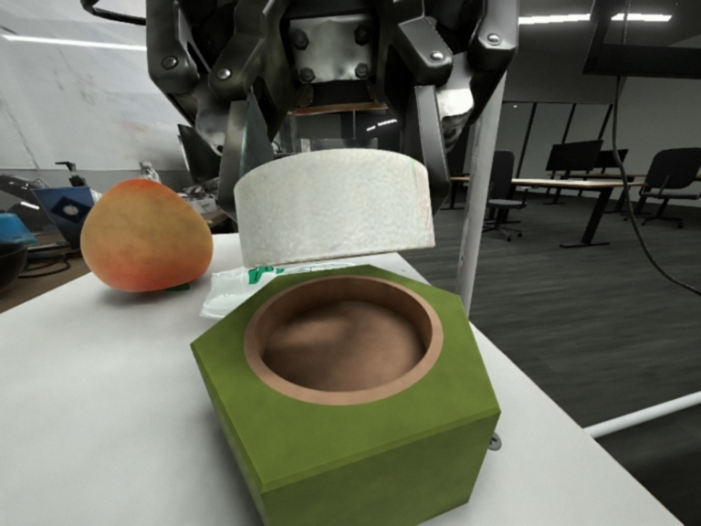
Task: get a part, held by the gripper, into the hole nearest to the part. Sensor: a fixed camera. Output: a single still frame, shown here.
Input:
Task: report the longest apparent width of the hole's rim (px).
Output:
177 px
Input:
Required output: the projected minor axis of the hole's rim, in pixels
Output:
114 px
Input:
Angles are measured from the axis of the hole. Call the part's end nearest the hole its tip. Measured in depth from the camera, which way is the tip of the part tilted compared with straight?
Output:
Toward the camera
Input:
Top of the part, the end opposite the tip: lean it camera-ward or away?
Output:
Camera-ward
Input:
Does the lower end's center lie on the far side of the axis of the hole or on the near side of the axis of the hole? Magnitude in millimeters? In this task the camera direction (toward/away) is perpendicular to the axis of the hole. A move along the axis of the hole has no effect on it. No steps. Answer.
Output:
far side, 0.3 mm
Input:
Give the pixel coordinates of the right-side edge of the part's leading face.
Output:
(427, 248)
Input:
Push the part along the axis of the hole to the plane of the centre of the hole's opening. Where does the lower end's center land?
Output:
(343, 314)
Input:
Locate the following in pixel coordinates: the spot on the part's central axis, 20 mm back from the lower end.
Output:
(333, 192)
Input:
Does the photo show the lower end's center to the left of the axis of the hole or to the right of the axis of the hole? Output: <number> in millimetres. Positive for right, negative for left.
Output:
-0.4
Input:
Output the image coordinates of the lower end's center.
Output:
(340, 258)
